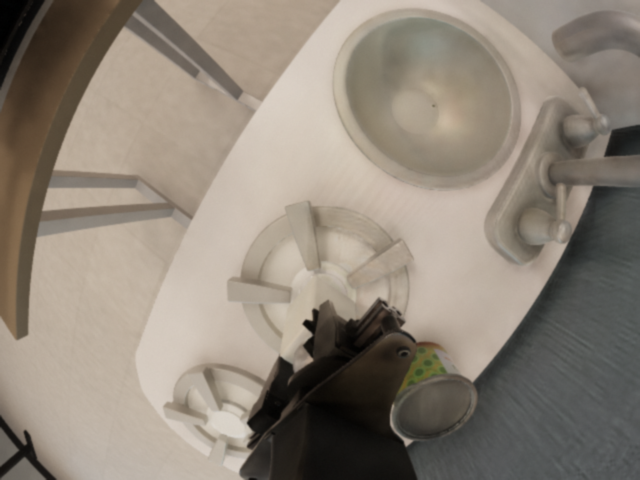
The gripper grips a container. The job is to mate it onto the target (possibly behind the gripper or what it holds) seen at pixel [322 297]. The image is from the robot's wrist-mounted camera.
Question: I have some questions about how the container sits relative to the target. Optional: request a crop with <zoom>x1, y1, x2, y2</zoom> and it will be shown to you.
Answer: <zoom>270, 260, 390, 380</zoom>
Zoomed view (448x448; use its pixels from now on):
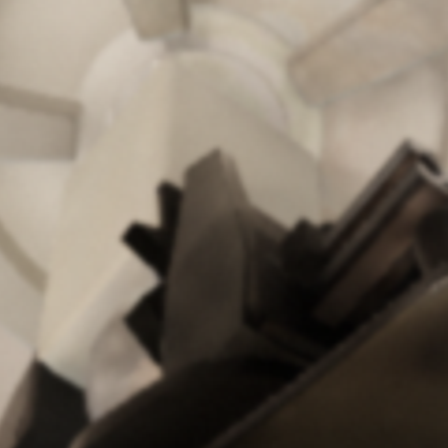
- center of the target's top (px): (196, 138)
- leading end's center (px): (188, 176)
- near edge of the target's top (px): (213, 50)
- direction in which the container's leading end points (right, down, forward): [0.02, -0.21, 0.98]
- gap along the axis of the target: 14.8 mm
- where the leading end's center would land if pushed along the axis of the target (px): (193, 149)
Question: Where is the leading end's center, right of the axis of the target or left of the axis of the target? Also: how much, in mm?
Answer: 0.2 mm left
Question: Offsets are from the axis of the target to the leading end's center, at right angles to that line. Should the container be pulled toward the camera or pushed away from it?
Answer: pulled
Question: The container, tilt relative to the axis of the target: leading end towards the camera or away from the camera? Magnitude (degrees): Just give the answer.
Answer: 3 degrees towards
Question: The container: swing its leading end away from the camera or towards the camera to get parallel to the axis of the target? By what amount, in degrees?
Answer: 3 degrees away
